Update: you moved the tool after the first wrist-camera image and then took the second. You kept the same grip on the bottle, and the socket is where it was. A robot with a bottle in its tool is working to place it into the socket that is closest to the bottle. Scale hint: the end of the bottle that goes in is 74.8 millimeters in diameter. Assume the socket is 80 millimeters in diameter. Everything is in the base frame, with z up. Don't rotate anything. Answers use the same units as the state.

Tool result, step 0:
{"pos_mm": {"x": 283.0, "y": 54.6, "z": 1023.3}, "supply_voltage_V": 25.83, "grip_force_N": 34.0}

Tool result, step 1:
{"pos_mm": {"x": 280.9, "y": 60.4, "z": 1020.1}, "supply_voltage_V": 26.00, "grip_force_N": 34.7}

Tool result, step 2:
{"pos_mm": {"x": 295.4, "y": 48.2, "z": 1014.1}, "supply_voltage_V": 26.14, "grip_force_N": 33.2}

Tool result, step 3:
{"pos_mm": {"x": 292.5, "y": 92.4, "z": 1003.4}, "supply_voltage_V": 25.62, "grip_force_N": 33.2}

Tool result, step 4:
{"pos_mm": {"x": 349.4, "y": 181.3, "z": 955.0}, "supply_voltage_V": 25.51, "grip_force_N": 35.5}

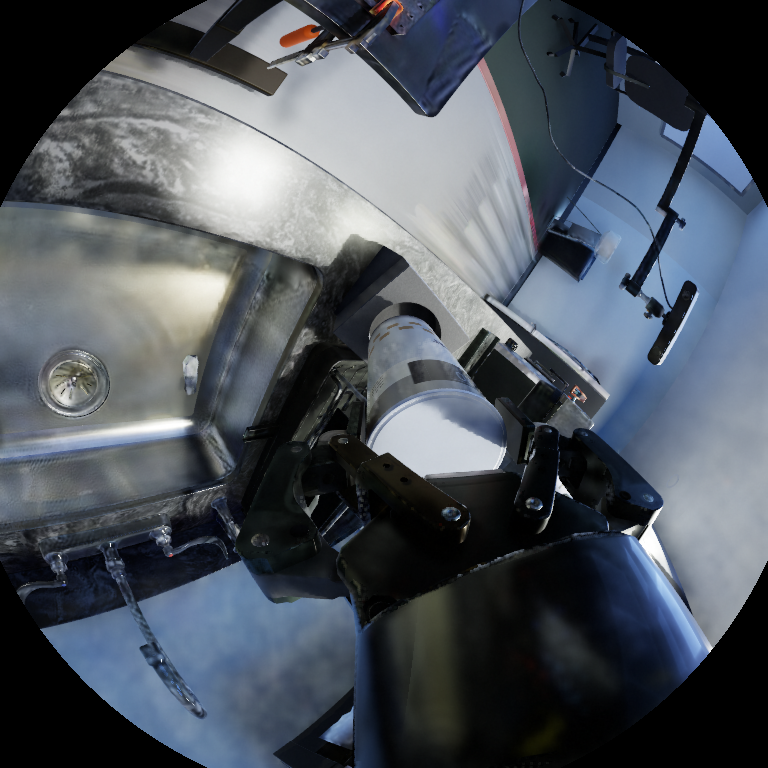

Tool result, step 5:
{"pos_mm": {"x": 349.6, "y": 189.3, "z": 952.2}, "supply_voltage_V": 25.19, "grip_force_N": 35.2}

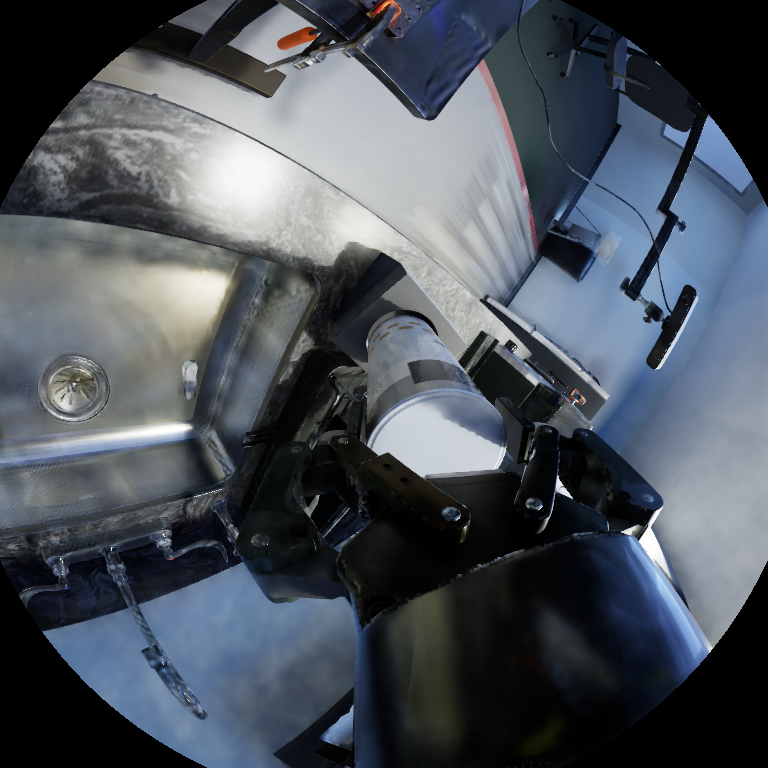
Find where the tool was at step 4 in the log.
{"x": 349.4, "y": 181.3, "z": 955.0}
